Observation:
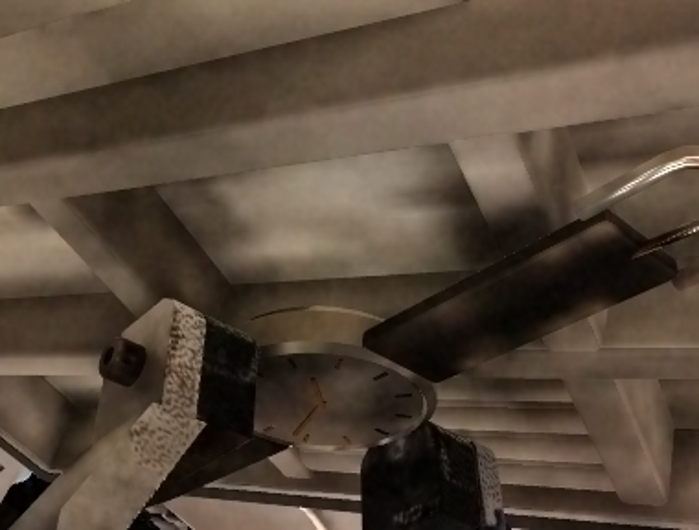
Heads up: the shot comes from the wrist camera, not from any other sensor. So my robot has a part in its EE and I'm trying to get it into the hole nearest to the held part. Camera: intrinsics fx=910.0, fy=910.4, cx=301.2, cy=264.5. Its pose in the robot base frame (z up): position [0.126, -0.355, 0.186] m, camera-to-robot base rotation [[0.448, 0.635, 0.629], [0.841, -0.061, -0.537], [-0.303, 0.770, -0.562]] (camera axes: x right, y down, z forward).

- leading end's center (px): (324, 360)
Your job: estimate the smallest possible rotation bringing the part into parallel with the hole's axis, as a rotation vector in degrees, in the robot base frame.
[12, -7, 0]
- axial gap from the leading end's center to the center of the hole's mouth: 10.6 mm
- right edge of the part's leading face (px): (428, 376)
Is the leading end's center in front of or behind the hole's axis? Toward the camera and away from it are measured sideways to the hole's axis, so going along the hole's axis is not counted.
behind
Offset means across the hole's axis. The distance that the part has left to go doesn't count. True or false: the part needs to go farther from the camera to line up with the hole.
False
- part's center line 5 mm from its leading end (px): (322, 388)
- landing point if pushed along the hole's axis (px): (343, 305)
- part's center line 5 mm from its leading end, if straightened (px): (314, 387)
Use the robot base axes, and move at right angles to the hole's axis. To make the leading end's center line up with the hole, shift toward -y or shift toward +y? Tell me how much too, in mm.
-y, 4.3 mm
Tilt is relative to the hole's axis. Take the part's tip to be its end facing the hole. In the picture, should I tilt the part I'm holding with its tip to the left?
No
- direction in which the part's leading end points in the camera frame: [0.07, -0.81, 0.58]
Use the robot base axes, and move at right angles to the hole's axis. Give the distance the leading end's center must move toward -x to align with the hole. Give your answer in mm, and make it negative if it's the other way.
9.0
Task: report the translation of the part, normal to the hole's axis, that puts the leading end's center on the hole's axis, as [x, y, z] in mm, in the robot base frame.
[-9.0, -4.3, 0.0]
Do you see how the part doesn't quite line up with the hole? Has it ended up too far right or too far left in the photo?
It's ended up too far right.
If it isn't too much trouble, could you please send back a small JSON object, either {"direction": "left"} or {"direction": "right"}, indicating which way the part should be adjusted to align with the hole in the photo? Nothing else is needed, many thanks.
{"direction": "left"}
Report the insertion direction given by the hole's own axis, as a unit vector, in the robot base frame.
[0.00, 0.00, -1.00]
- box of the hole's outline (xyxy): [60, 144, 547, 354]
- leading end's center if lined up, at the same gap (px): (274, 326)
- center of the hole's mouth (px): (296, 272)
